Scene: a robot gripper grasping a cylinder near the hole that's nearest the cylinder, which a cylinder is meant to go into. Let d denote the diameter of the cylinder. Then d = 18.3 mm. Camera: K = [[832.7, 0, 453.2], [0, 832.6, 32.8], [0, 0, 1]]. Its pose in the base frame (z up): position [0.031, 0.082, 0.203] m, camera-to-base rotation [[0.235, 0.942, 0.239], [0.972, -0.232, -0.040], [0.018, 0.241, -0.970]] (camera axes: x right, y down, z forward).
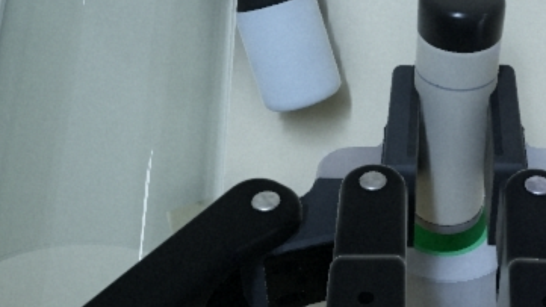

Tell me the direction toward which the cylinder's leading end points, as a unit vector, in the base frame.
[0.91, -0.28, -0.31]
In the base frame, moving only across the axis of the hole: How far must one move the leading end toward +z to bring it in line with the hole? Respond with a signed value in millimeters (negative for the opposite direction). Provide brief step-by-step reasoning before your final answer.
Move to the right ≈ -0.2 mm, along [0.30, 0.95, 0.04]
Move further from the camera ≈ 4.5 mm, along [-0.28, 0.13, -0.95]
z: -0.2 × 0.04 + 4.5 × -0.95 = -4.3 mm
So: -4.3
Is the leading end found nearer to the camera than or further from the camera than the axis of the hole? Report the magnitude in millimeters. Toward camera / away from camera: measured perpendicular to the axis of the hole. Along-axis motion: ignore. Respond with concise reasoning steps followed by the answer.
Leading end at (445, 207), hole at (443, 220)
Gap along the axis ≈ 8.5 mm
Pushed straight in, it lands at (443, 233)
Its miss has a component of 12.8 px nearer to the camera
Scale that way ≈ 2.87 px/mm
Offset = 12.8 / 2.87 = 4.5 mm
So: nearer, 4.5 mm
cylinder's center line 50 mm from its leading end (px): (459, 34)
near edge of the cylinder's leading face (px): (443, 235)
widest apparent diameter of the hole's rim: 85 px
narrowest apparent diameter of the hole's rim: 61 px
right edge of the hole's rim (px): (485, 223)
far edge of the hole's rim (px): (445, 191)
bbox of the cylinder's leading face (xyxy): [407, 181, 482, 235]
